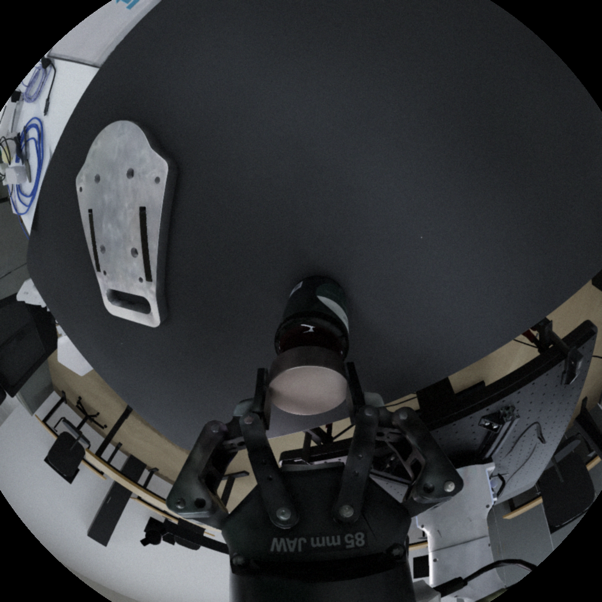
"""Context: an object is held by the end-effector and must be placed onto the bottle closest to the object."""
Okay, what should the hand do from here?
Swing the object's tail end 9.3° left and 2.8° toward the camera, pivoting on its leading end. Move the object 3.8 mm away from the camera. Then push it straight on.

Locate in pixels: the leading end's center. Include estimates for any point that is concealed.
(307, 373)

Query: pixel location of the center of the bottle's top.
(307, 369)

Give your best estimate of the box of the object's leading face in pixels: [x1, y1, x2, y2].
[269, 345, 345, 396]

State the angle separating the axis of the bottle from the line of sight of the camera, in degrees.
43.8°

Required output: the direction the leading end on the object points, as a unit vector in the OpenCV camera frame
[-0.02, -0.52, 0.85]

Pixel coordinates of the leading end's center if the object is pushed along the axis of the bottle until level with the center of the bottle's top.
(308, 365)

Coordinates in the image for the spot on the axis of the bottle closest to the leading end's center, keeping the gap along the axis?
(306, 377)
